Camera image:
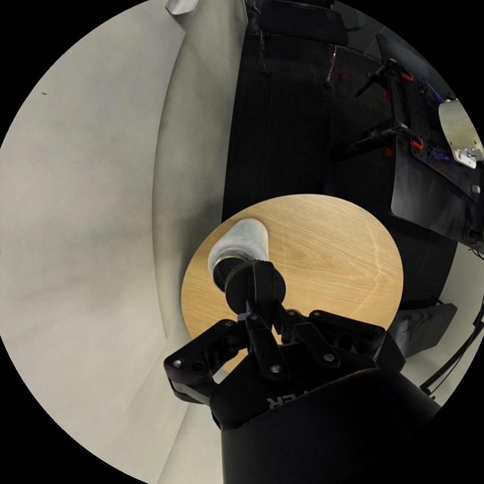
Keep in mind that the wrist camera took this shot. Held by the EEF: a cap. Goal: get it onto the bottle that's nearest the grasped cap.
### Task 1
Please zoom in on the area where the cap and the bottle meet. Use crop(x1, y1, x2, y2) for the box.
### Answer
crop(200, 200, 340, 340)
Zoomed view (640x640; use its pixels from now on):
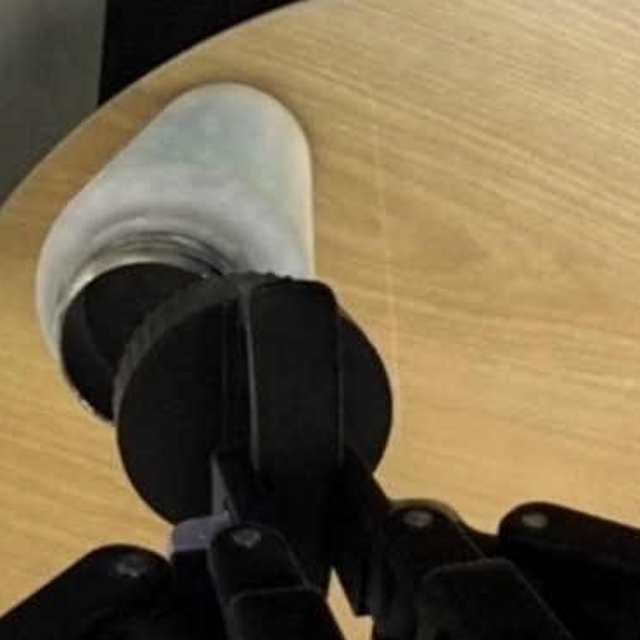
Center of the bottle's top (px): [151, 353]
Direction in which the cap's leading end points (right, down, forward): [-0.10, -0.17, 0.98]
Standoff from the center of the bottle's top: 0.011 m
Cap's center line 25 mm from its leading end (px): [262, 437]
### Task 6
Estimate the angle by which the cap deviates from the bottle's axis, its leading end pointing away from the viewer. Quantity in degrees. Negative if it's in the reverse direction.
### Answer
8
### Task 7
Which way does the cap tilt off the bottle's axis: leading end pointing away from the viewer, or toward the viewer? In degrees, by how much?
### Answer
Away, 8 degrees
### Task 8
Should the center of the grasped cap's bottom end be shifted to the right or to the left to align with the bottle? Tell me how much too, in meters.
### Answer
Left, 0.027 m
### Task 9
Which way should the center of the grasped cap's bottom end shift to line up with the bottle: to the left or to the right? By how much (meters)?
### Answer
Left, 0.027 m
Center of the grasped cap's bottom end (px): [245, 395]
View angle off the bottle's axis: 28 degrees
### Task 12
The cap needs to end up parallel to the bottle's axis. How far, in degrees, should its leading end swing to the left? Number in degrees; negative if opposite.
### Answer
-12
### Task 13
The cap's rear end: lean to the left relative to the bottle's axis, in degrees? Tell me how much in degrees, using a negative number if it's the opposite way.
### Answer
-12
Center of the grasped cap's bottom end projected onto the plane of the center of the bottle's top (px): [248, 375]
